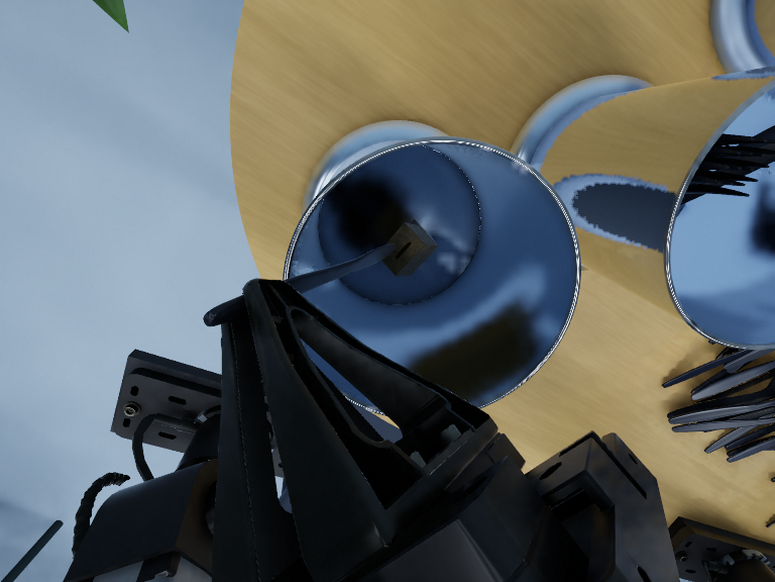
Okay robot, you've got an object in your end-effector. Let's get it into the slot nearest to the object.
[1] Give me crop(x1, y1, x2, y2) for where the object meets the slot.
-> crop(320, 170, 430, 280)
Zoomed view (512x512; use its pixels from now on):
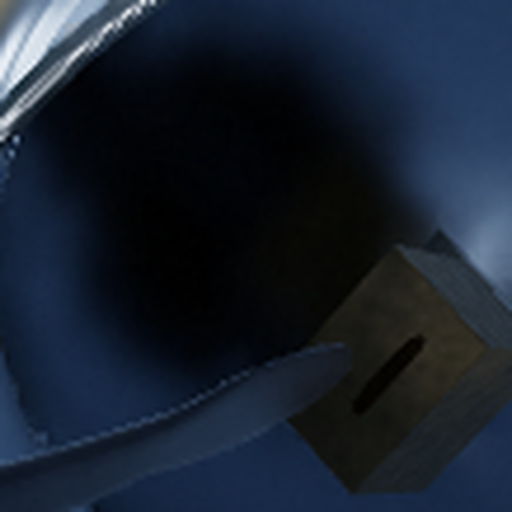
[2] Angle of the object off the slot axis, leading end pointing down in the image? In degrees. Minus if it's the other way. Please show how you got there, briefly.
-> Leading end at (339, 373)
50 mm back along its center line: (190, 426)
If it were straight, that would be at (134, 358)
The difference has a component of 63.0 px down in the image
At about 9.44 px/mm, that's 63.0 / 9.44 = 6.7 mm
Its rear end leans asin(6.7 / 50) = 8° that way, so its leading end points up in the image
=> -8
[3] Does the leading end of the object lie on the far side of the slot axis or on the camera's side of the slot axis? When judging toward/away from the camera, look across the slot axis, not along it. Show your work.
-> Leading end at (339, 373), slot at (387, 374)
Gap along the axis ≈ 11.6 mm
Pushed straight in, it lands at (376, 376)
Its miss has a component of 10.5 px away from the camera
Scale that way ≈ 6.66 px/mm
Offset = 10.5 / 6.66 = 1.6 mm
=> Far side
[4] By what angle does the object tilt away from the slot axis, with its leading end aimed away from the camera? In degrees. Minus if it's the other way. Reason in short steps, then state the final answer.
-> Leading end at (339, 373)
50 mm back along its center line: (190, 426)
If it were straight, that would be at (134, 358)
The difference has a component of 56.5 px towards the camera
At about 8.05 px/mm, that's 56.5 / 8.05 = 7.0 mm
Its rear end leans asin(7.0 / 50) = 8° that way, so its leading end points away from the camera
=> 8
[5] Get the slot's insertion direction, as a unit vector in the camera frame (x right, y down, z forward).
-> [0.45, -0.06, 0.89]
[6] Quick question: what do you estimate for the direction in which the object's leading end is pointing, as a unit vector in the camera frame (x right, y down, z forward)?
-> [0.33, -0.21, 0.92]
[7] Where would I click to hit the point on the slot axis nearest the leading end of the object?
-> (350, 371)
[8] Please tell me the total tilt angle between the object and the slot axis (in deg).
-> 11°
